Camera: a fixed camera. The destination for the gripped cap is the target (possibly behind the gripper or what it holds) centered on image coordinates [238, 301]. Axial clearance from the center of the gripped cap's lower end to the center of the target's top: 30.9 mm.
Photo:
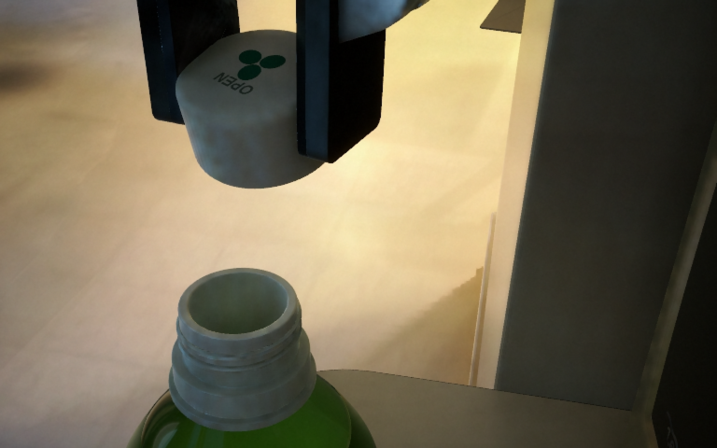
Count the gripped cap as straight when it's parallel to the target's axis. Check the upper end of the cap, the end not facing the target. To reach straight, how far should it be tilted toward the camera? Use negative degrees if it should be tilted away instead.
-13°

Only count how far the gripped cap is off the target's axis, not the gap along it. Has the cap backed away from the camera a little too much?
Yes

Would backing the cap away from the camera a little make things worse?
Yes

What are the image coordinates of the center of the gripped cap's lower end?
[268, 140]

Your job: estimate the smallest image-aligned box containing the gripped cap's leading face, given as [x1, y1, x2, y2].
[195, 95, 341, 192]

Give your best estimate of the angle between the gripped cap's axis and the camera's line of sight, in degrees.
51 degrees

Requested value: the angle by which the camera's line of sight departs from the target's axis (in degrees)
52 degrees

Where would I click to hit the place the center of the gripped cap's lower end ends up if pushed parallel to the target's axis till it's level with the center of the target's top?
[273, 265]
